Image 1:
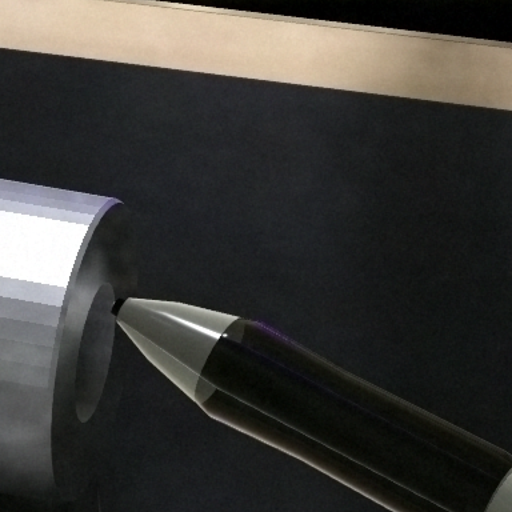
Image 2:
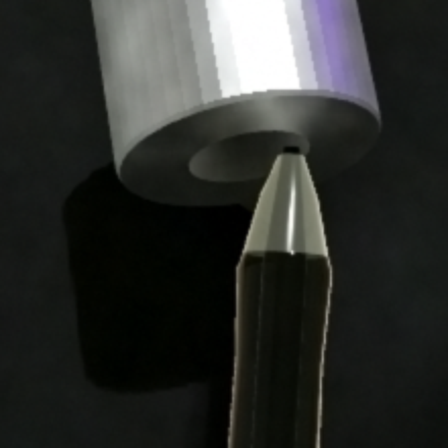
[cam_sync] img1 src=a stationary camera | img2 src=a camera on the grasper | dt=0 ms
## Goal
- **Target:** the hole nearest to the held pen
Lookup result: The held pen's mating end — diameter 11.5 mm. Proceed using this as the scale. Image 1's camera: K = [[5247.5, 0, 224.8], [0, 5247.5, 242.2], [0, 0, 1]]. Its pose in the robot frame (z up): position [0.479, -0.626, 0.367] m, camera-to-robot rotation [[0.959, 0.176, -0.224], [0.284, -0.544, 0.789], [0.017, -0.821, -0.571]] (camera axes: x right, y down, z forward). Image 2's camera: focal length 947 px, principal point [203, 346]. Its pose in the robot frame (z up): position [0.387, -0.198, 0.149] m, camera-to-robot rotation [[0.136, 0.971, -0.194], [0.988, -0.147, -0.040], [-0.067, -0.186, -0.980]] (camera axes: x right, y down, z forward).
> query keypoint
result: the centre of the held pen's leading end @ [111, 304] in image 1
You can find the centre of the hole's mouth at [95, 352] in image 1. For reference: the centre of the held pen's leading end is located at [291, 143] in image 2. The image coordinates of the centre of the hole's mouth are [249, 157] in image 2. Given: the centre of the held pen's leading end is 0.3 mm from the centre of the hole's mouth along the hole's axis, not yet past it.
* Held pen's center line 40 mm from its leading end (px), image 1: [435, 474]
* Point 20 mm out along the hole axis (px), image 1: [276, 384]
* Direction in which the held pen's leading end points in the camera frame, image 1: [-0.86, -0.44, 0.26]
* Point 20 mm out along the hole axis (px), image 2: [276, 312]
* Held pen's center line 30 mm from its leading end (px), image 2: [276, 390]
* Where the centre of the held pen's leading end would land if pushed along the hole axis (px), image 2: [291, 141]
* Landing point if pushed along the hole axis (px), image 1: [109, 304]

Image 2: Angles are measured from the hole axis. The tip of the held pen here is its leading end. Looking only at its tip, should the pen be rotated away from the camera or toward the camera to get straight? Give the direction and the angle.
Away from the camera, 11°

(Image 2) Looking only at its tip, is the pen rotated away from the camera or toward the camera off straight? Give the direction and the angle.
Toward the camera, 11°

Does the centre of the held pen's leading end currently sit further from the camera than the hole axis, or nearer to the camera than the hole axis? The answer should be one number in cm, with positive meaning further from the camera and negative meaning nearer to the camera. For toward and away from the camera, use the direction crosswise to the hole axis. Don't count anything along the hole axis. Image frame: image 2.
-0.24

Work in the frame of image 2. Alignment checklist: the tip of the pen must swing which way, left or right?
left

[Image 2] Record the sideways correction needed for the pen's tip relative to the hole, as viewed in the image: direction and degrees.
Left, 14°

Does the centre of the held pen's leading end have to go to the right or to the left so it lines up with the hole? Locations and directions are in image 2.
Left

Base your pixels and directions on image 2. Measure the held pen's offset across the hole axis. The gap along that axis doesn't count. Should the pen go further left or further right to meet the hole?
left

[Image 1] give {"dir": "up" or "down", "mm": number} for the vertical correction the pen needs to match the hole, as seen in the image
{"dir": "down", "mm": 5.3}

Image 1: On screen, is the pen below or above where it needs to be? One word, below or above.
above
